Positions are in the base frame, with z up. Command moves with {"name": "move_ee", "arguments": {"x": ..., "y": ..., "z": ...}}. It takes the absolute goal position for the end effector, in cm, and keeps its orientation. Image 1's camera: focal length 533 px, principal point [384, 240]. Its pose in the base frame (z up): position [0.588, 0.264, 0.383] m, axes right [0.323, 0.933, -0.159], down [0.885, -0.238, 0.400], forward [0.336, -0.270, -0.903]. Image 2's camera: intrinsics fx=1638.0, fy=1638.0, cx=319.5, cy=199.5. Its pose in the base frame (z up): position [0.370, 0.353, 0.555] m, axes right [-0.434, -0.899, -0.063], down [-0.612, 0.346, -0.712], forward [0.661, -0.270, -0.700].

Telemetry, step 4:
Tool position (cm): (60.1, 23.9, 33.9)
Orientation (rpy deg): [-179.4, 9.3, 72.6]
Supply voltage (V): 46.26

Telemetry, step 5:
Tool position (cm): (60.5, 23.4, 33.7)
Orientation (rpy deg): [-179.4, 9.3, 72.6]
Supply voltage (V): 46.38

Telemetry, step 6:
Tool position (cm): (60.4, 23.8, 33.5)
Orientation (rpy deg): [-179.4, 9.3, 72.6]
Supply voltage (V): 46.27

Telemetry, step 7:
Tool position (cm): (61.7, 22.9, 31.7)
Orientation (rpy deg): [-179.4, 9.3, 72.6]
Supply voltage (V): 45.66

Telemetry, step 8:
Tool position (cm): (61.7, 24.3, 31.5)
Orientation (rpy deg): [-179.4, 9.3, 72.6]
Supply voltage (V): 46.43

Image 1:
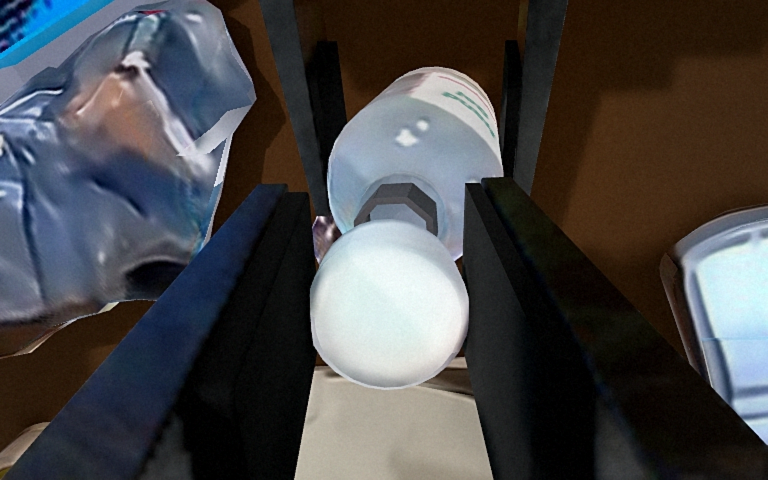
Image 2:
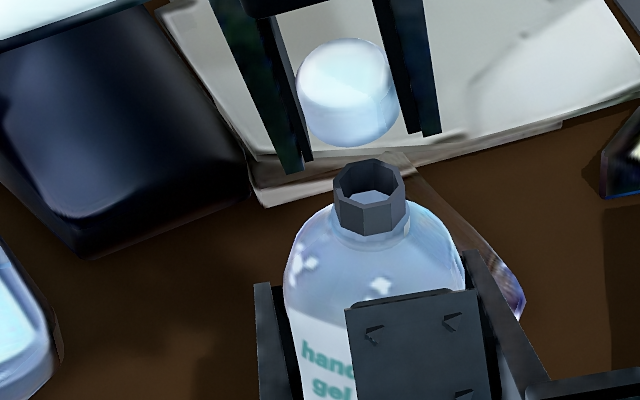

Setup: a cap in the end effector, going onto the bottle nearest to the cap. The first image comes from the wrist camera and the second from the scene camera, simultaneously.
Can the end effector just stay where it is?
{"name": "move_ee", "arguments": {"x": 61.7, "y": 24.3, "z": 31.5}}
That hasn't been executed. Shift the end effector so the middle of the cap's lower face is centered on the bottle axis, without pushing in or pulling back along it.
{"name": "move_ee", "arguments": {"x": 61.9, "y": 23.9, "z": 31.5}}
